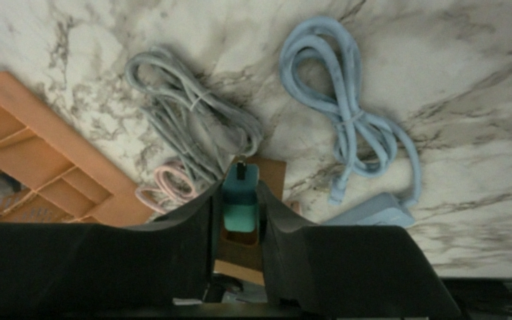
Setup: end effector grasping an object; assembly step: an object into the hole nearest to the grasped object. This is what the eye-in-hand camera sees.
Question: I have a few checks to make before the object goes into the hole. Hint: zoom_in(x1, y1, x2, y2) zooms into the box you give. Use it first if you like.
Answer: zoom_in(170, 140, 310, 280)
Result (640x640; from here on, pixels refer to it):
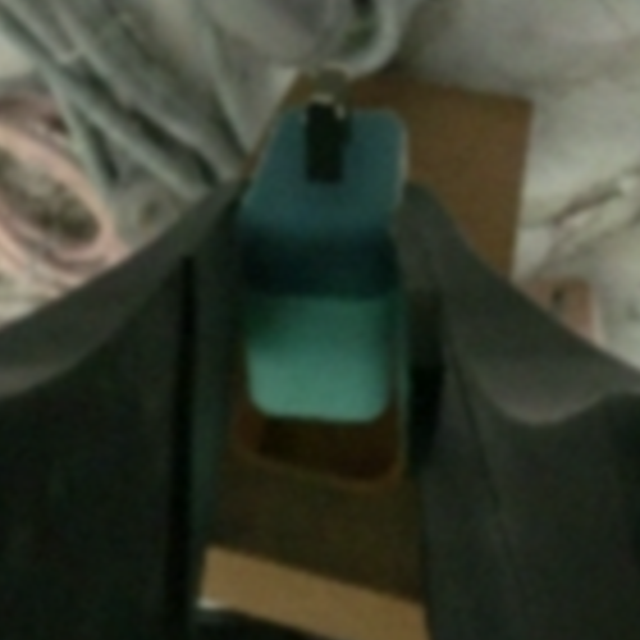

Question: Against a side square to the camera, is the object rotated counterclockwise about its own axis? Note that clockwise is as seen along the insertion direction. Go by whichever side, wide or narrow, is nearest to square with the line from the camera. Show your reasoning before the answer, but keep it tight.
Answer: Across its leading end, its midline runs from (272, 336) to (391, 345)
Square to the camera, that would run from (270, 343) to (390, 338)
So it's rolled about 8° clockwise
So: no

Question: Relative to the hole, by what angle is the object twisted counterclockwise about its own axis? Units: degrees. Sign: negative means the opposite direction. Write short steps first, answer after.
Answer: Across its leading end, its midline runs from (272, 336) to (391, 345)
Matched to the hole, that would run from (274, 330) to (389, 352)
So it's rolled about 9° counterclockwise
So: 9

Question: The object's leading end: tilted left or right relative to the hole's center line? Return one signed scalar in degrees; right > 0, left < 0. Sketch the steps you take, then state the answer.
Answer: Leading end at (331, 341)
50 mm back along its center line: (329, 139)
If it were straight, that would be at (331, 167)
The difference has a component of 2.8 px left
At about 5.76 px/mm, that's 2.8 / 5.76 = 0.5 mm
Its back end leans asin(0.5 / 50) = 1° that way, so its leading end points right
So: 1

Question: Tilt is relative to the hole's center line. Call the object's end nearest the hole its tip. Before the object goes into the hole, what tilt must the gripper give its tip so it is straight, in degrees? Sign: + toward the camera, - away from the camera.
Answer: -9°

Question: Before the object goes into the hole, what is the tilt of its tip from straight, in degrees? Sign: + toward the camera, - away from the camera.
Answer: +9°

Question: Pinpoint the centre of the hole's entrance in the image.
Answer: (341, 360)

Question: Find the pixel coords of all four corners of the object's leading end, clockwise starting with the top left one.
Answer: (289, 271), (396, 279), (383, 428), (249, 418)

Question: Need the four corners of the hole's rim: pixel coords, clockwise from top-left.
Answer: (303, 260), (435, 288), (390, 489), (226, 447)

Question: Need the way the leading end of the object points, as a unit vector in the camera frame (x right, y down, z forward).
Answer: [-0.03, 0.88, 0.48]

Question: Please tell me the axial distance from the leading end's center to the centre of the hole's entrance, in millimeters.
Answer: 4.4 mm

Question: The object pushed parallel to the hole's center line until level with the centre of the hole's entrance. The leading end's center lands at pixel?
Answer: (331, 353)
